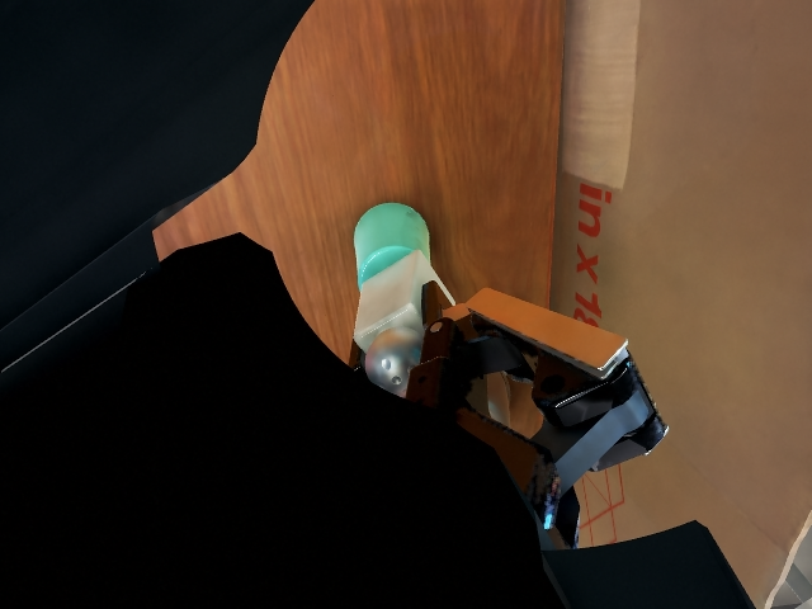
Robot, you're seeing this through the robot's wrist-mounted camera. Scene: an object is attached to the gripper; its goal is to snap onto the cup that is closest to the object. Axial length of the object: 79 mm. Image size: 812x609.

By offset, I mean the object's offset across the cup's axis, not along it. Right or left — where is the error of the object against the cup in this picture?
Right
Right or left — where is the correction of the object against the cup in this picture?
Left
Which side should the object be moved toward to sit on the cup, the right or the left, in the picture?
left
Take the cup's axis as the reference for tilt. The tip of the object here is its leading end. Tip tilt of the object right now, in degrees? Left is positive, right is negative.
-7°
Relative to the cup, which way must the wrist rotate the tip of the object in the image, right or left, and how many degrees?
Left, 7 degrees
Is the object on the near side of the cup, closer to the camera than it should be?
No
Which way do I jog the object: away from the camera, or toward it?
toward
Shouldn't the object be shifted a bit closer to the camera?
Yes
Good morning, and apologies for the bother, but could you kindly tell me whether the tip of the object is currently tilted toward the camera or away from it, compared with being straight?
Away
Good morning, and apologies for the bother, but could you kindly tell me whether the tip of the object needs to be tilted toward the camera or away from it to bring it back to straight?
Toward
